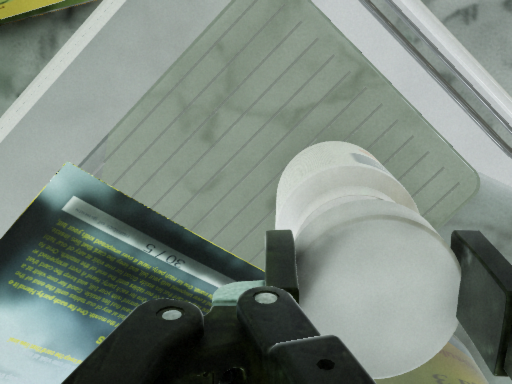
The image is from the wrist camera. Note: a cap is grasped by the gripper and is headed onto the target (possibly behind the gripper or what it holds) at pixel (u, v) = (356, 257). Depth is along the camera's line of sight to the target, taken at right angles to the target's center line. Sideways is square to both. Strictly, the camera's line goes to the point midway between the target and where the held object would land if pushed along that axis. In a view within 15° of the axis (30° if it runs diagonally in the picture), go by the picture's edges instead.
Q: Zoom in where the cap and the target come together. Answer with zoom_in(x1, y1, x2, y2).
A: zoom_in(220, 60, 510, 350)
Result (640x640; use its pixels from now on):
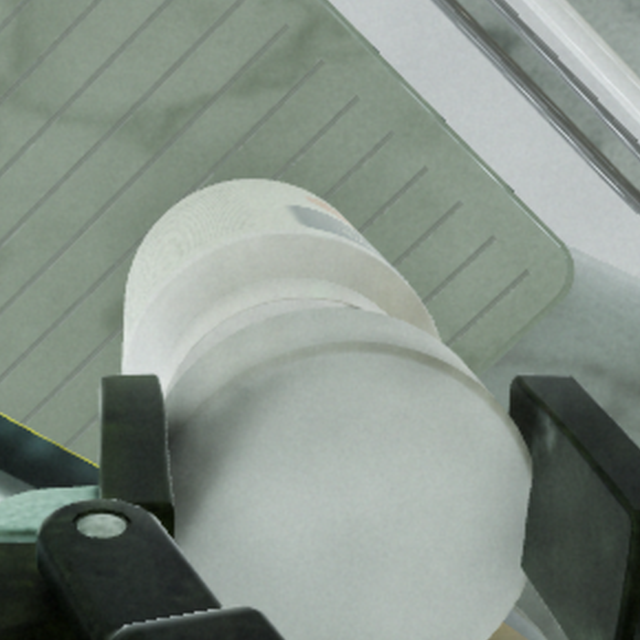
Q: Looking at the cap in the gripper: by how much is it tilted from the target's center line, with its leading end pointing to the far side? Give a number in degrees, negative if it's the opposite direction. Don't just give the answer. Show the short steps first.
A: Leading end at (321, 480)
10 mm back along its center line: (335, 513)
If it were straight, that would be at (332, 508)
The difference has a component of 5.2 px to the far side
At about 7.74 px/mm, that's 5.2 / 7.74 = 0.7 mm
Its tail end leans asin(0.7 / 10) = 4° that way, so its leading end points to the near side
=> -4
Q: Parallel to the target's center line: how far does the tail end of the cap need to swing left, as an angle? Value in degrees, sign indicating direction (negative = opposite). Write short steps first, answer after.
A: Leading end at (321, 480)
10 mm back along its center line: (335, 513)
If it were straight, that would be at (332, 508)
The difference has a component of 1.3 px right
At about 8.25 px/mm, that's 1.3 / 8.25 = 0.2 mm
Its tail end leans asin(0.2 / 10) = 1° that way, so its leading end points left
=> 1
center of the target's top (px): (300, 436)
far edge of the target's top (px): (350, 561)
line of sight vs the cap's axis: 25°
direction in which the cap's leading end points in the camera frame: [0.00, -0.26, 0.97]
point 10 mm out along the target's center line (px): (309, 459)
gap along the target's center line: 18.8 mm
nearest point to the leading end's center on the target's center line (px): (318, 481)
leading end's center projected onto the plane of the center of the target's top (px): (303, 435)
